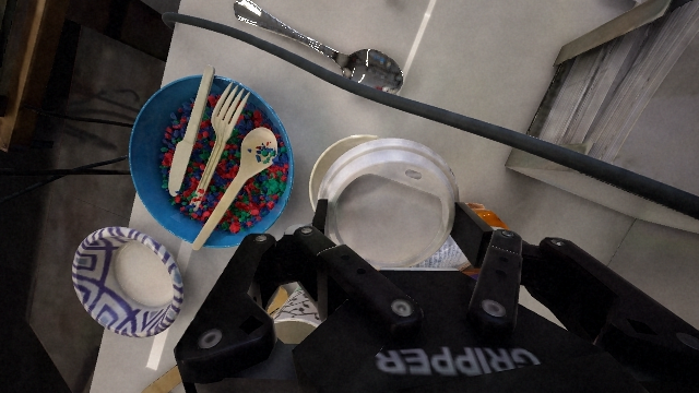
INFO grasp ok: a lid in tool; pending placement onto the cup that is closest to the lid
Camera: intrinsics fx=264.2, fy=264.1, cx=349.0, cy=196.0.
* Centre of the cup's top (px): (363, 190)
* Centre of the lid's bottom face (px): (387, 208)
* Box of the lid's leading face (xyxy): [317, 138, 458, 263]
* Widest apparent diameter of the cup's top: 111 px
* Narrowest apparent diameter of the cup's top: 108 px
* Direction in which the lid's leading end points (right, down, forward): [0.03, -0.42, 0.91]
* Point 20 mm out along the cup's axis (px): (362, 194)
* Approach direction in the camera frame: [0.08, -0.16, 0.98]
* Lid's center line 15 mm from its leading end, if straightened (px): (388, 212)
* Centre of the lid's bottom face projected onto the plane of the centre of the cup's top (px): (384, 198)

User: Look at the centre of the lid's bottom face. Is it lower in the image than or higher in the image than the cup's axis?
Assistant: Lower

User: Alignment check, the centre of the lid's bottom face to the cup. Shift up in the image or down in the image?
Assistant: Up

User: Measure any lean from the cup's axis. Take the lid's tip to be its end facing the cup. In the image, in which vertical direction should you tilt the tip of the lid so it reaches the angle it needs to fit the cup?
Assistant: Down

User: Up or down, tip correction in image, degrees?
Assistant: Down 16°

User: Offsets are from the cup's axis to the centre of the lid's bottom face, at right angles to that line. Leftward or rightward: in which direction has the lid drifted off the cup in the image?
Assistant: Rightward

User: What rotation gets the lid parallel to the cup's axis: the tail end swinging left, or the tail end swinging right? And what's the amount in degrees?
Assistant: Left, 3°
